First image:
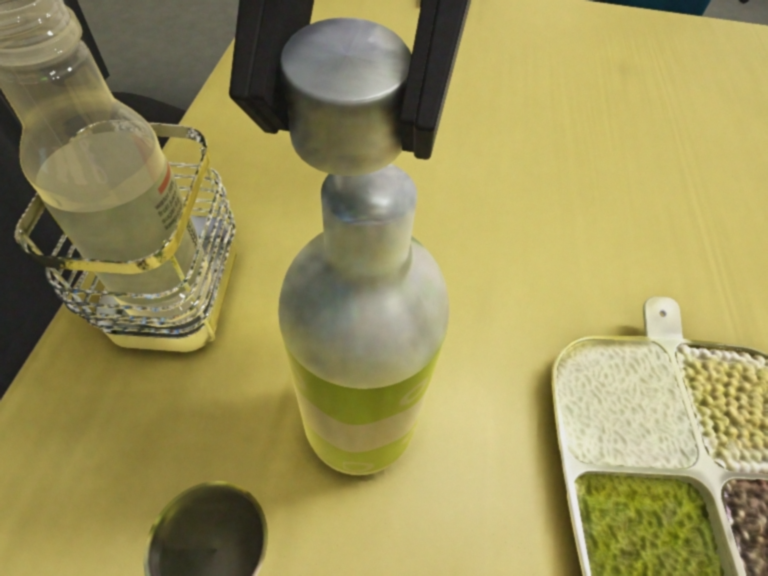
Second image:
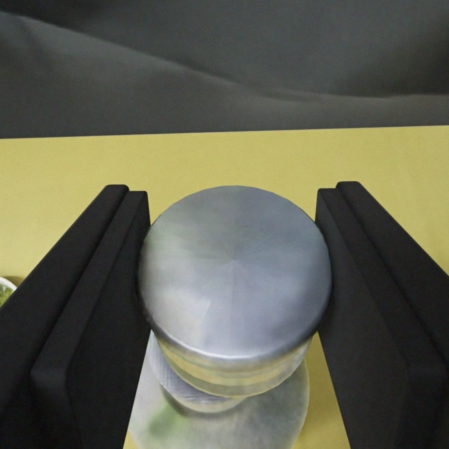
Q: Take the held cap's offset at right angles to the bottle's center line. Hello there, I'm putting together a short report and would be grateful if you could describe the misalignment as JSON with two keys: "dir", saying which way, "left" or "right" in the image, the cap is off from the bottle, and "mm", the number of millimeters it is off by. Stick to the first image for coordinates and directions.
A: {"dir": "left", "mm": 6}
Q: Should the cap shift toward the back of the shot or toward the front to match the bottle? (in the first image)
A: Toward the front
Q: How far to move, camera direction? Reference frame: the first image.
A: 2 mm toward the camera.
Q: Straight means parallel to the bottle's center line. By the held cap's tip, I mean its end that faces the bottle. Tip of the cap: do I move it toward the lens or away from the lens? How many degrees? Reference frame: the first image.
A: Toward the lens, 4°
